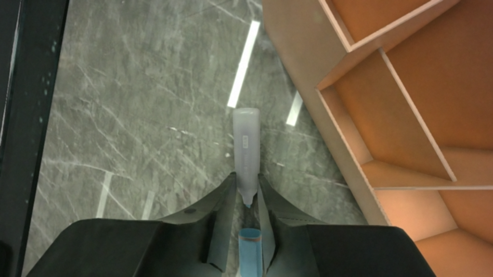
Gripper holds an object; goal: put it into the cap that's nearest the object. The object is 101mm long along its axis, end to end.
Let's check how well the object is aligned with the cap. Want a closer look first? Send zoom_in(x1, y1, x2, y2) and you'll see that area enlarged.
zoom_in(200, 160, 300, 260)
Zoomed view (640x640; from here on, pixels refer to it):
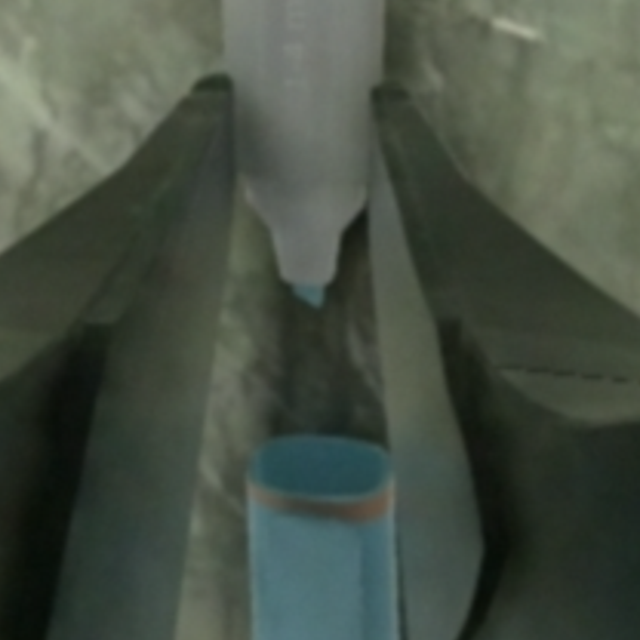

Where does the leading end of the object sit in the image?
(313, 302)

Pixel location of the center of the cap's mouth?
(320, 466)

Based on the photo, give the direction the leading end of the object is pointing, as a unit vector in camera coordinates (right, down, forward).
[0.02, 0.95, 0.31]

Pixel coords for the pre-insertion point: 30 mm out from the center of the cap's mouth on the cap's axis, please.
(313, 283)

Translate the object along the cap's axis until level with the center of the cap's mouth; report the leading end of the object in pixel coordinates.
(318, 457)

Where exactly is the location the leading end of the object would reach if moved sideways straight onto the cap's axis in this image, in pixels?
(314, 309)

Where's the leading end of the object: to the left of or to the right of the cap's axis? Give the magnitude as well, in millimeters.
0.2 mm left

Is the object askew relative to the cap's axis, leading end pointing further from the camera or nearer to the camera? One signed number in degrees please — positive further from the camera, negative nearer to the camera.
16

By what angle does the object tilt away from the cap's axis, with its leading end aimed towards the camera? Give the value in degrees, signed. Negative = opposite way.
-16

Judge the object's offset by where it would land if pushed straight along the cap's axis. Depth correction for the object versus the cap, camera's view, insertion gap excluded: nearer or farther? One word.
nearer

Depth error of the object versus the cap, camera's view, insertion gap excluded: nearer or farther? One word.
farther

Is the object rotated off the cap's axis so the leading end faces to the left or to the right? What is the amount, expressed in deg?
1° left

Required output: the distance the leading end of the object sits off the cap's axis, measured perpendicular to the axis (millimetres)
2.3
